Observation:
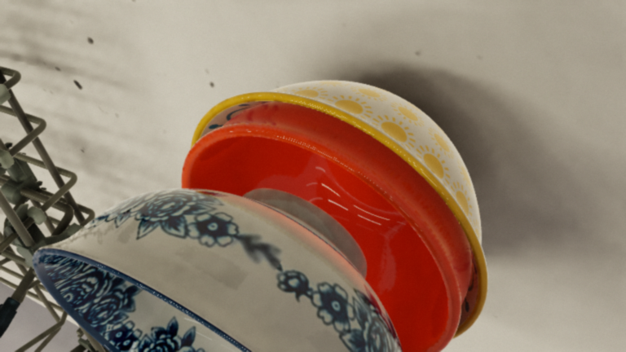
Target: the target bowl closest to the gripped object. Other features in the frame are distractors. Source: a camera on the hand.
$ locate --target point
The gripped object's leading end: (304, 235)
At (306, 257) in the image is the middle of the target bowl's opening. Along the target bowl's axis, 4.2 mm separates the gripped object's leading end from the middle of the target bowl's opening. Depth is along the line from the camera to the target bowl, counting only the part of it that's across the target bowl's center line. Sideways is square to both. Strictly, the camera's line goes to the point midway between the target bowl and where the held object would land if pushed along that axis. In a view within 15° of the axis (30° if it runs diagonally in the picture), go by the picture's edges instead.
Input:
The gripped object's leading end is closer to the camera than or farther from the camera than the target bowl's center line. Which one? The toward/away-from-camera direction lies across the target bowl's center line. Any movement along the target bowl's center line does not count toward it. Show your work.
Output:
Leading end at (304, 235), target bowl at (306, 257)
Gap along the axis ≈ 4.2 mm
Pushed straight in, it lands at (310, 227)
Its miss has a component of 26.9 px closer to the camera
Scale that way ≈ 1.54 px/mm
Offset = 26.9 / 1.54 = 17.5 mm
Answer: closer
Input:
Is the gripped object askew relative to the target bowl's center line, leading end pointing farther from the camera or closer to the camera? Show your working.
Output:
Leading end at (304, 235)
30 mm back along its center line: (255, 309)
If it were straight, that would be at (254, 302)
The difference has a component of 5.5 px farther from the camera
At about 1.41 px/mm, that's 5.5 / 1.41 = 3.9 mm
Its back end leans asin(3.9 / 30) = 7° that way, so its leading end points closer to the camera
Answer: closer
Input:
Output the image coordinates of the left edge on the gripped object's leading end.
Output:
(245, 195)
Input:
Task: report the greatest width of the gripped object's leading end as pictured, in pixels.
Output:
144 px
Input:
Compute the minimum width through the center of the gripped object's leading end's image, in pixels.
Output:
61 px
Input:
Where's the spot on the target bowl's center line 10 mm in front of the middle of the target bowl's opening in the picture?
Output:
(291, 277)
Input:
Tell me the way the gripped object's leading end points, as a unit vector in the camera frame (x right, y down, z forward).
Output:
[0.50, -0.71, 0.49]
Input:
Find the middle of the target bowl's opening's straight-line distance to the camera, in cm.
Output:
23.2 cm
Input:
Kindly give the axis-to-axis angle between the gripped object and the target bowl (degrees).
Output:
8°
